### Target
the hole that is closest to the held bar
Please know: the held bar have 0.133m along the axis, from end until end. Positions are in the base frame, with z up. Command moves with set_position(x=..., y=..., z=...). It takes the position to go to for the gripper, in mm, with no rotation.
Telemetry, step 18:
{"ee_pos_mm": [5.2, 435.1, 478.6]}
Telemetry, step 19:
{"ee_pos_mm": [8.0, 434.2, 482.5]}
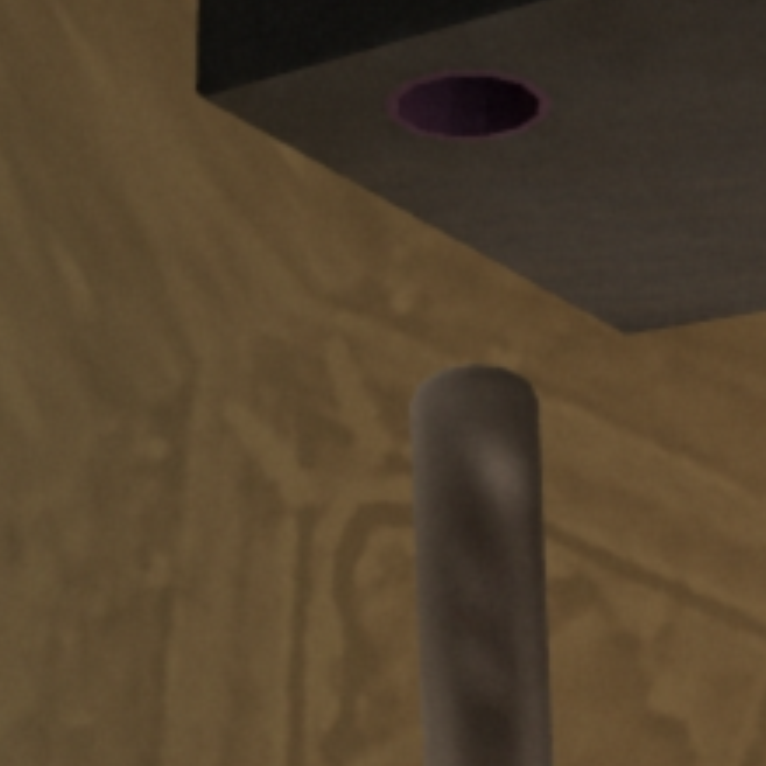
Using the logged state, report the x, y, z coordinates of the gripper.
[8.0, 434.2, 482.5]
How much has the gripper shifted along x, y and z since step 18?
[2.8, -0.9, 3.9]
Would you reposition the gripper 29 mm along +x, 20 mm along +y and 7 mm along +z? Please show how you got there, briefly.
Now at [8.0, 434.2, 482.5]
Move by [29.0, 20.0, 7.0]
x: 8.0 + 29.0 = 37.0
y: 434.2 + 20.0 = 454.2
z: 482.5 + 7.0 = 489.5
=> set_position(x=37.0, y=454.2, z=489.5)
